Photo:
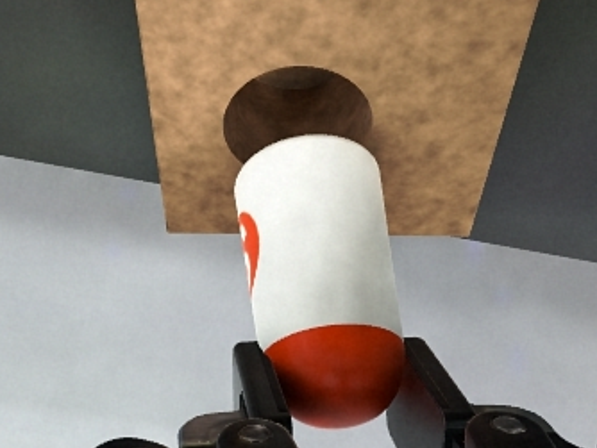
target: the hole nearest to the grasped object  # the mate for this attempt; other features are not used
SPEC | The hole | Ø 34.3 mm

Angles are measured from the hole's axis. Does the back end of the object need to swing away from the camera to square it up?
No
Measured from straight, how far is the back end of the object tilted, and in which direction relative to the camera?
9°, away from the camera
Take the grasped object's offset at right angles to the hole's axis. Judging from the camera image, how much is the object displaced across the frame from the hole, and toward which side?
1.7 mm toward the right
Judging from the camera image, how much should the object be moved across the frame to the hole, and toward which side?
1.7 mm toward the left
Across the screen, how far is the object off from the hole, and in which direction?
1.7 mm to the right
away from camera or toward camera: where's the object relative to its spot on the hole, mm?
away from camera, 9.0 mm
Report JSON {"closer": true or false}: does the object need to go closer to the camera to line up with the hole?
{"closer": true}
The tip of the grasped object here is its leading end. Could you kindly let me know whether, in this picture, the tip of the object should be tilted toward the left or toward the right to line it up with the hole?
The tip should be tilted toward the right.
